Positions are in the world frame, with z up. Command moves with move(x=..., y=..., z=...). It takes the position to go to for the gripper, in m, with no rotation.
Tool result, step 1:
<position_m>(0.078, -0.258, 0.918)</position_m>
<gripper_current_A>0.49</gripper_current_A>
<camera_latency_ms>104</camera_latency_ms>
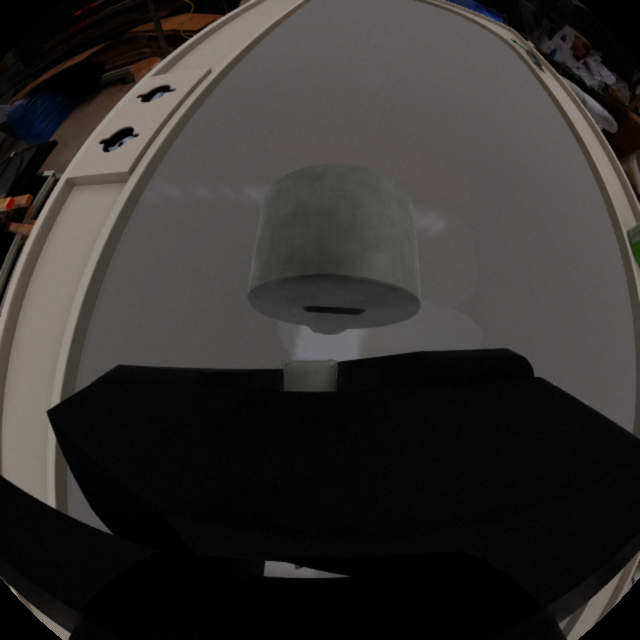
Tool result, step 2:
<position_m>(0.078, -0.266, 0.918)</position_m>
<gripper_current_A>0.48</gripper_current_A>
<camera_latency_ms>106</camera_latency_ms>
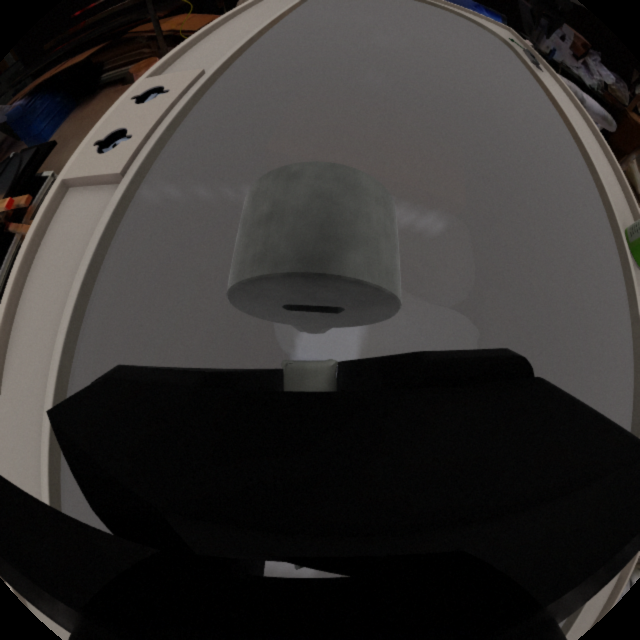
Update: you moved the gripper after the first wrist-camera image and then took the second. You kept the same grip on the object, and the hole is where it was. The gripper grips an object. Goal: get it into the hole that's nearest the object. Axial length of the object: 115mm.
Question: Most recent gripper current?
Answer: 0.48 A
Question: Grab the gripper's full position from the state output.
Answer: (0.078, -0.266, 0.918)
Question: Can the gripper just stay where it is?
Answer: move(x=0.078, y=-0.266, z=0.918)
